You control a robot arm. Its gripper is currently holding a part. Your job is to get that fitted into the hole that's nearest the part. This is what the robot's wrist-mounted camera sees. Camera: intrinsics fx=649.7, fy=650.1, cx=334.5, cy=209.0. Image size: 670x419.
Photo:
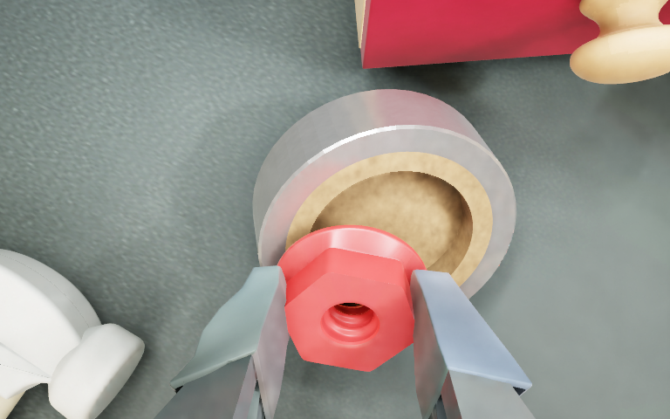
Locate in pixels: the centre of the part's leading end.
(351, 285)

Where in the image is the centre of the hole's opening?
(390, 244)

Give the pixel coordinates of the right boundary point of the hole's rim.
(471, 216)

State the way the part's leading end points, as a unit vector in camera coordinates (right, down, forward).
[0.04, -0.58, 0.81]

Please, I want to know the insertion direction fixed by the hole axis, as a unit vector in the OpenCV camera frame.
[-0.18, -0.57, 0.80]

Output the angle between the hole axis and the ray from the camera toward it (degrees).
41.2 degrees

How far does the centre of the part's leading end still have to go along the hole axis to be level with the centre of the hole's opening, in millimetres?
6.6 mm

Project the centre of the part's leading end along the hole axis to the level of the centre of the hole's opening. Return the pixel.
(345, 267)

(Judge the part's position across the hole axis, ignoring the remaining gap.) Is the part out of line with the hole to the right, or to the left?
left

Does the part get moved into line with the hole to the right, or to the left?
right

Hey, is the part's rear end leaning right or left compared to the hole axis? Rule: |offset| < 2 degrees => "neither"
left

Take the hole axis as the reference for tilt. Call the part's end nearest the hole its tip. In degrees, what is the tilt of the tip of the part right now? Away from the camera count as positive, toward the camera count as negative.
+3.6°

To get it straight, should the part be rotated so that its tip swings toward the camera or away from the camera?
Toward the camera
